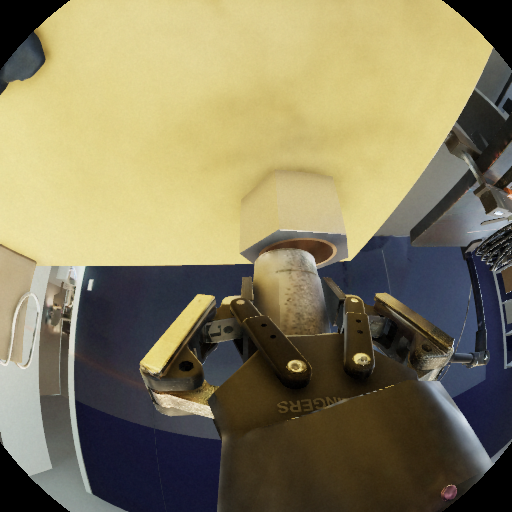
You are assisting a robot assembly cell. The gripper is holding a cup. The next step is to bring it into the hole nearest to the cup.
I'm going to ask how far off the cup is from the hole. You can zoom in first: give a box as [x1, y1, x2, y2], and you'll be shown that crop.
[170, 180, 360, 370]
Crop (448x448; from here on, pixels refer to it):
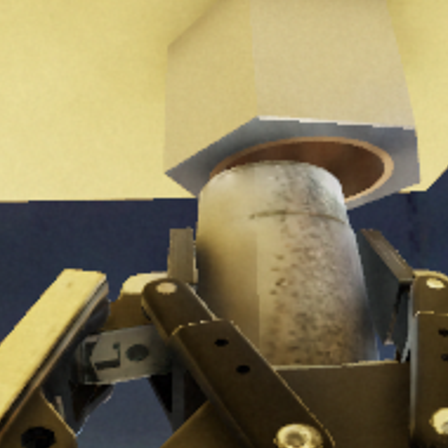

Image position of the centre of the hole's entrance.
(301, 179)

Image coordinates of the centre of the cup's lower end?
(269, 191)

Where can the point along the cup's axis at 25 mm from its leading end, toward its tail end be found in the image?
(274, 261)

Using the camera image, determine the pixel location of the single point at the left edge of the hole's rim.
(217, 185)

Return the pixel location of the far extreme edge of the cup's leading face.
(273, 216)

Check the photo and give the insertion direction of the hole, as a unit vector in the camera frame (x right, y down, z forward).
[-0.01, -0.92, 0.38]

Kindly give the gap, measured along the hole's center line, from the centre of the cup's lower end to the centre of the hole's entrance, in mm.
6

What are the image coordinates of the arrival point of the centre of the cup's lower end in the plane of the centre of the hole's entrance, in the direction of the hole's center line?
(268, 174)

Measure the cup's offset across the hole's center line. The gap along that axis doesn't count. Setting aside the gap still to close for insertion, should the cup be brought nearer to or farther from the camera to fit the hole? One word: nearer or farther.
farther

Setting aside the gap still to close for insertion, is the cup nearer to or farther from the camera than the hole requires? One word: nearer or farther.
nearer

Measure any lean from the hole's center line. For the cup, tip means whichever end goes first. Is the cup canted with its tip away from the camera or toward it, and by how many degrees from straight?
Tip away from the camera, 3°

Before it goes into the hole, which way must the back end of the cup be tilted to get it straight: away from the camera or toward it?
The back end must be tilted 3° away from the camera.

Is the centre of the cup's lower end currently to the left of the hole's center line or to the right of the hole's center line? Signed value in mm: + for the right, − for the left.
-11

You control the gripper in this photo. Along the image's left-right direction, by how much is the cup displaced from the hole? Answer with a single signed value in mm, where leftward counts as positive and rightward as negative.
+11 mm
